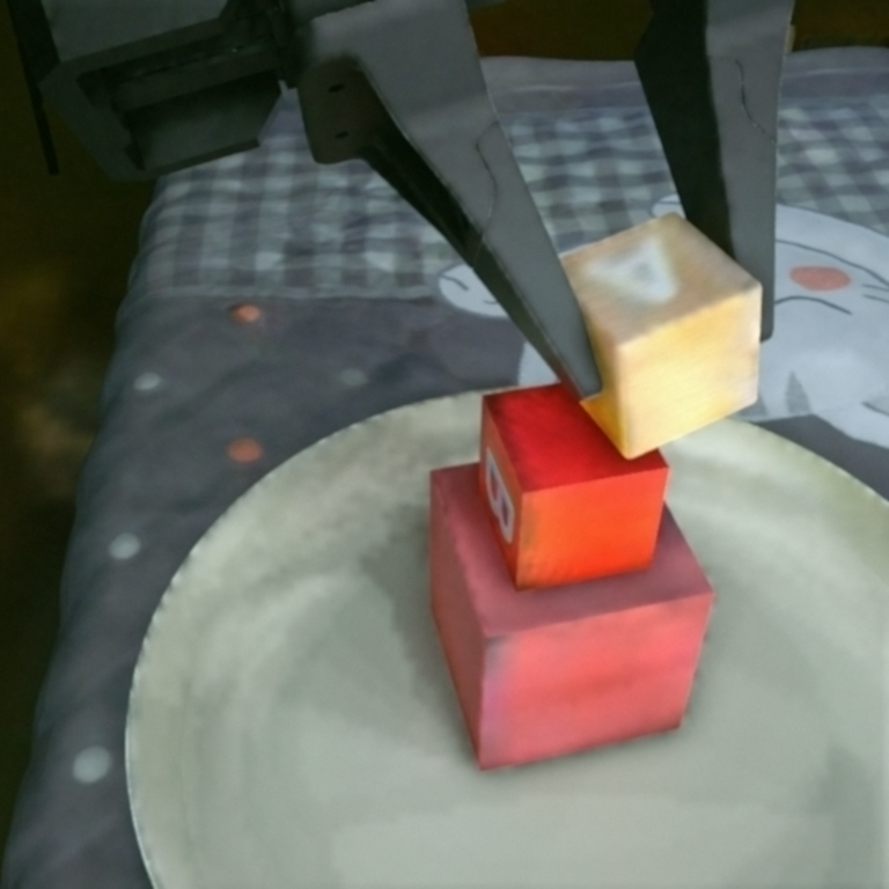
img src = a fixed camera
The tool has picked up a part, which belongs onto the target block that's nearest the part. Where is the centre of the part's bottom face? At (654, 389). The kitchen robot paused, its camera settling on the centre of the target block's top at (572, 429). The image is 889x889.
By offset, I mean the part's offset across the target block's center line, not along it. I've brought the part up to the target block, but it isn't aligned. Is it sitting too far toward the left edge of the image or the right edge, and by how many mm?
The right edge, 15 mm
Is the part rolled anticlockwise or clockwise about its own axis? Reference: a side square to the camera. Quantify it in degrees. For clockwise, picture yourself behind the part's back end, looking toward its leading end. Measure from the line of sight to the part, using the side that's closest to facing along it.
anticlockwise, 29°
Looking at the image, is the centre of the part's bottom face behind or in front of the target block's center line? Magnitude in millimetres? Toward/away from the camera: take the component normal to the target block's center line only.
behind, 7 mm
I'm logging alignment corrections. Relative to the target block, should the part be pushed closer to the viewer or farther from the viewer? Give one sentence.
It should be pushed closer to the viewer.
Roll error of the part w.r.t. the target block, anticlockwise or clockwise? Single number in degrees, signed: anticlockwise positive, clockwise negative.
9
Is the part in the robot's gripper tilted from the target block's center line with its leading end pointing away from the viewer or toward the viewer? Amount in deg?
away, 4°
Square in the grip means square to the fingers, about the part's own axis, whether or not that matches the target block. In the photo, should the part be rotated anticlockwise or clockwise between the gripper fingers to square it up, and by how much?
It should be rotated 8° clockwise between the fingers.
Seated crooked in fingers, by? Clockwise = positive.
-8°
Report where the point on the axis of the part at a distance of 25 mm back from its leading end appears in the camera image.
(649, 290)
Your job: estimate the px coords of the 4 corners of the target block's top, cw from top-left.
(480, 394), (617, 372), (671, 467), (522, 494)
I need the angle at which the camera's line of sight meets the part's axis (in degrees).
47°
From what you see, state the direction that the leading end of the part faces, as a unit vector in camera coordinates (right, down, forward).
[0.17, 0.69, 0.70]
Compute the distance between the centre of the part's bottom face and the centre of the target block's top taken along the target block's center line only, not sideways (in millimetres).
7 mm
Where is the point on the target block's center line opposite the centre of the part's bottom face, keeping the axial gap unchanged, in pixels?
(575, 402)
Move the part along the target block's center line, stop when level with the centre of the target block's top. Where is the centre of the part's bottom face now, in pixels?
(650, 417)
